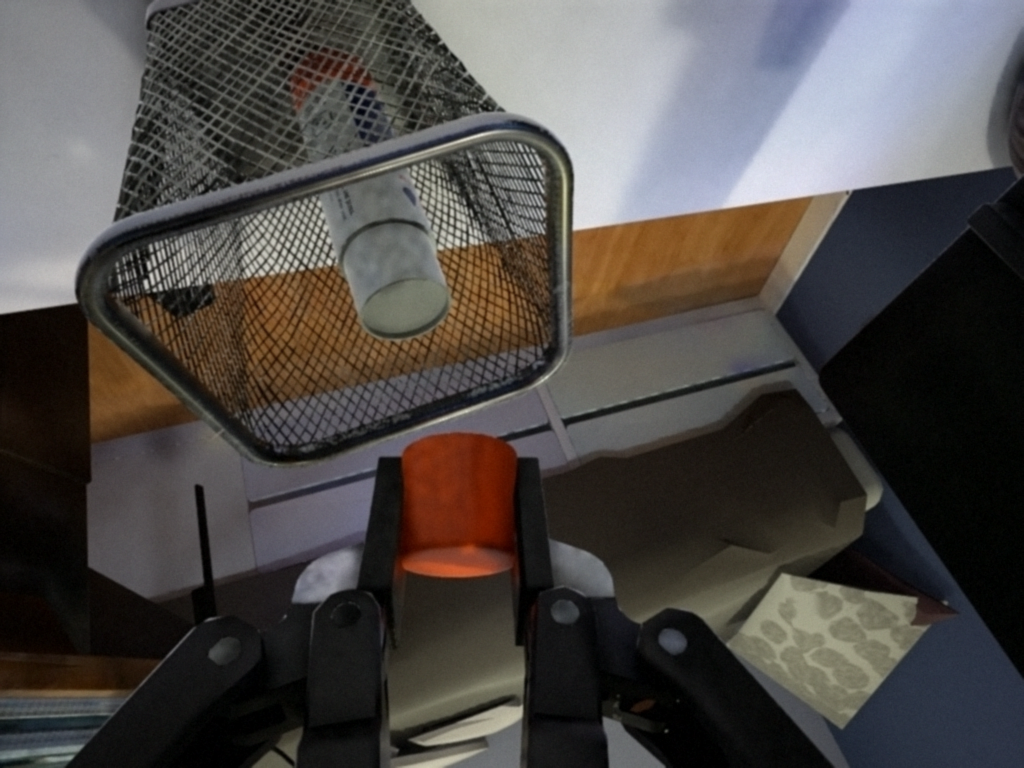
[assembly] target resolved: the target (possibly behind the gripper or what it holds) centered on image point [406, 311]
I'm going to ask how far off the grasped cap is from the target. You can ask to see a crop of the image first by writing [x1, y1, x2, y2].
[150, 210, 620, 680]
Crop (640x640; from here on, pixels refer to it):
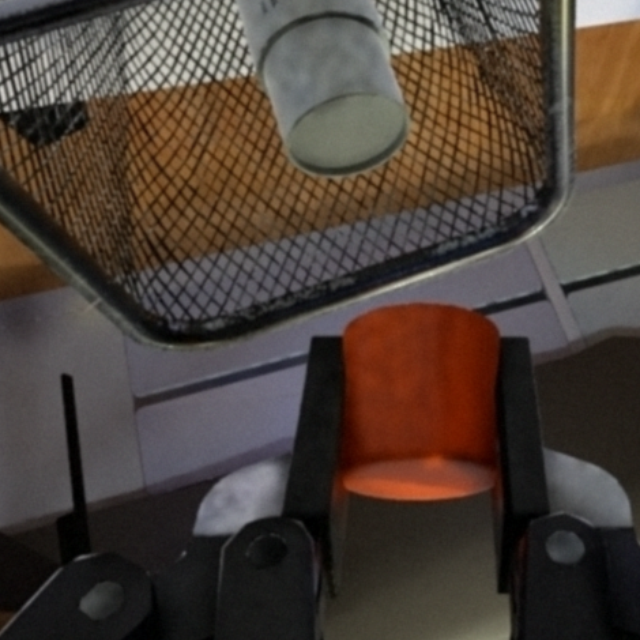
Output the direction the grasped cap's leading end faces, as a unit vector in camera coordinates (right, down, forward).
[-0.03, -0.86, 0.51]
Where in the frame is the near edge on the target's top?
[335, 96]
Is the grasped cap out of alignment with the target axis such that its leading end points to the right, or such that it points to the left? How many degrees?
Right, 17.4°
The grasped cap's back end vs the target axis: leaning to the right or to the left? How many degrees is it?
Left, 17.4°
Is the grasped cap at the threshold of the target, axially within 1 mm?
No
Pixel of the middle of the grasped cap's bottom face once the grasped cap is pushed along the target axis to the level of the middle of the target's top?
[365, 168]
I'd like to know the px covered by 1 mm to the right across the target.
5.4
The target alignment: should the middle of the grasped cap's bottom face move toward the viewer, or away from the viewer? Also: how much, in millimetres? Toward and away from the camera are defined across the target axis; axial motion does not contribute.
Toward, 11 mm
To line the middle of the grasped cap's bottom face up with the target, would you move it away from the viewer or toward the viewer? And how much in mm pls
Toward, 11 mm
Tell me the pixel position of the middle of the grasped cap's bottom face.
[422, 336]
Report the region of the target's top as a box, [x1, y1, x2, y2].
[285, 92, 411, 178]
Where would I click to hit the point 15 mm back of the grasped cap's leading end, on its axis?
[421, 419]
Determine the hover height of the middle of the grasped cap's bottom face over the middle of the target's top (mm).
39 mm
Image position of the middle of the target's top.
[349, 137]
